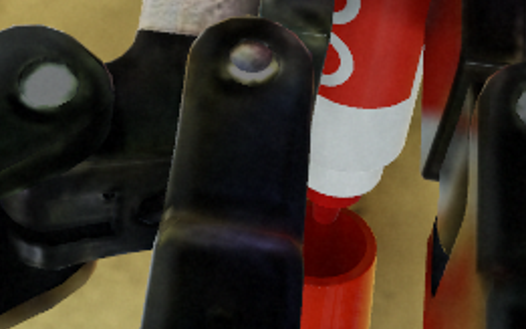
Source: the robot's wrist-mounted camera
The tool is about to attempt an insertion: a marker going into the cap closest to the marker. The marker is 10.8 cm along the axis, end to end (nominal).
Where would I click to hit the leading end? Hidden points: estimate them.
(324, 215)
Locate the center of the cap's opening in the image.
(317, 240)
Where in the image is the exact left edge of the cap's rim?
(268, 233)
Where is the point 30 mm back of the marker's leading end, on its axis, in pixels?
(360, 46)
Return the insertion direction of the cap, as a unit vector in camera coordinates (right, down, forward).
[-0.07, 0.87, 0.48]
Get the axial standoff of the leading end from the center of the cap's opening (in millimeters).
2.7 mm
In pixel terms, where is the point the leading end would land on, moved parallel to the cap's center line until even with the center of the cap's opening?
(322, 229)
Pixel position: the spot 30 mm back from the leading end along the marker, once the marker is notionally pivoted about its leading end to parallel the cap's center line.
(345, 39)
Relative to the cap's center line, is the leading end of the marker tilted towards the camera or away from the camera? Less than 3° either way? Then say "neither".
neither
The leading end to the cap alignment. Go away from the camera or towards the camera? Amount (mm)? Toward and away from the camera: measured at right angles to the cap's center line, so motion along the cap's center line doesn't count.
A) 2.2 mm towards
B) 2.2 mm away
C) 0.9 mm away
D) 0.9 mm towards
A
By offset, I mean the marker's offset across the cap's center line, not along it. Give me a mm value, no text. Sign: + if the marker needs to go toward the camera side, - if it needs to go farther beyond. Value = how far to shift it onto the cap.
2.2
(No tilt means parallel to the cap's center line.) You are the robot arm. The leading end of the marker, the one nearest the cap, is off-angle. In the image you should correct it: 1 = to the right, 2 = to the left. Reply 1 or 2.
1
